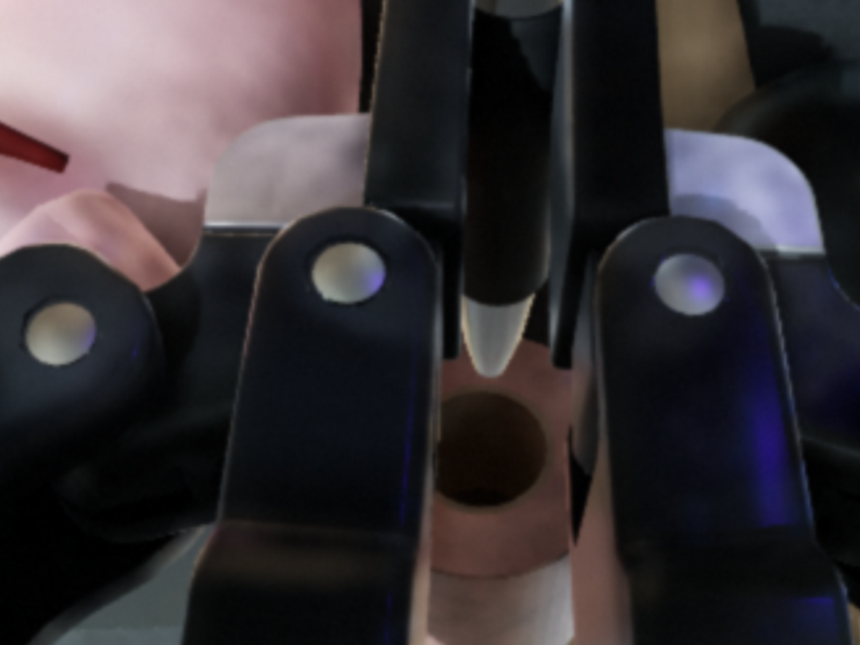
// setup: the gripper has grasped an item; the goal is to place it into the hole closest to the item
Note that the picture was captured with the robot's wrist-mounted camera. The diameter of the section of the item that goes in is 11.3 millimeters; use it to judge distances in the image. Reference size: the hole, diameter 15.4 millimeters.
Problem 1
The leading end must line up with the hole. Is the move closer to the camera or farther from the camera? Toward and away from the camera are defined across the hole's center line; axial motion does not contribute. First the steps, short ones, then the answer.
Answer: Leading end at (489, 365), hole at (481, 447)
Gap along the axis ≈ 3.2 mm
Pushed straight in, it lands at (489, 378)
Its miss has a component of 69.5 px farther from the camera
Scale that way ≈ 7.25 px/mm
Offset = 69.5 / 7.25 = 9.6 mm
Final answer: closer

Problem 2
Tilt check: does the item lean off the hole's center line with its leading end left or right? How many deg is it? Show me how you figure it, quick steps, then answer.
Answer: Leading end at (489, 365)
30 mm back along its center line: (502, 186)
If it were straight, that would be at (496, 214)
The difference has a component of 5.8 px right
At about 9.76 px/mm, that's 5.8 / 9.76 = 0.6 mm
Its back end leans asin(0.6 / 30) = 1° that way, so its leading end points left
Final answer: left, 1°

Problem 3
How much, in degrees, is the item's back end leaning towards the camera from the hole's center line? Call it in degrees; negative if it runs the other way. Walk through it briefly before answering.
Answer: If it were straight, the item would be seen about 31° from end-on
It's seen about 38° from end-on
Its back end leans 38 - 31 = 7° farther from the camera, so its leading end points closer to the camera
Final answer: -7

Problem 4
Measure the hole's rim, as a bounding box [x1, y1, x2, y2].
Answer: [415, 391, 547, 507]

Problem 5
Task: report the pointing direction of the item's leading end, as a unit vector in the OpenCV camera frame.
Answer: [-0.08, 0.75, 0.65]

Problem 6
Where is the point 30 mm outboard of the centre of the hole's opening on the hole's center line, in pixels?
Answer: (486, 310)

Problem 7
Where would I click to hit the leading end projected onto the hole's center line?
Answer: (481, 435)
